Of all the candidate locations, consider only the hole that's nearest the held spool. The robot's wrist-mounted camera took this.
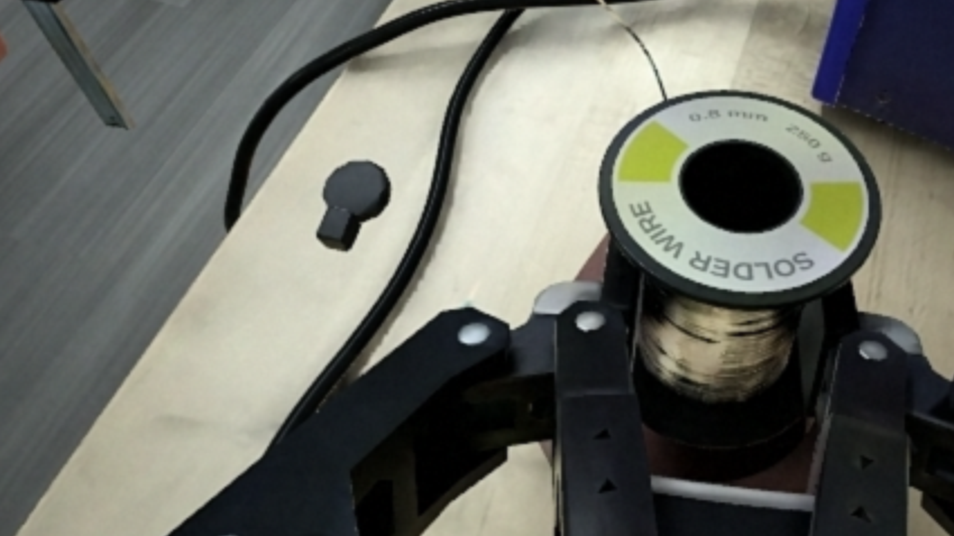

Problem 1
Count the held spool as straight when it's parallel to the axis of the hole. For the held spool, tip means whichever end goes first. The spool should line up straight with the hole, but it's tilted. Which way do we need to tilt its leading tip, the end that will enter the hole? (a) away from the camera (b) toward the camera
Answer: a
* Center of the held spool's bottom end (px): (712, 338)
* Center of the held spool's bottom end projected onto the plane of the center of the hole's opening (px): (710, 347)

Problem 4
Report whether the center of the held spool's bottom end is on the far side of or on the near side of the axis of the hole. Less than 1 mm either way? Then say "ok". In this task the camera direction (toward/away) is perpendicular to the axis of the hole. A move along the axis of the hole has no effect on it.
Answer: Far side

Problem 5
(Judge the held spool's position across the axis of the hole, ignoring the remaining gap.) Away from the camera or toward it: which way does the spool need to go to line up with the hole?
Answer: toward
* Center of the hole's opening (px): (708, 360)
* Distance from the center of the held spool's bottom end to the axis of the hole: 3.5 mm
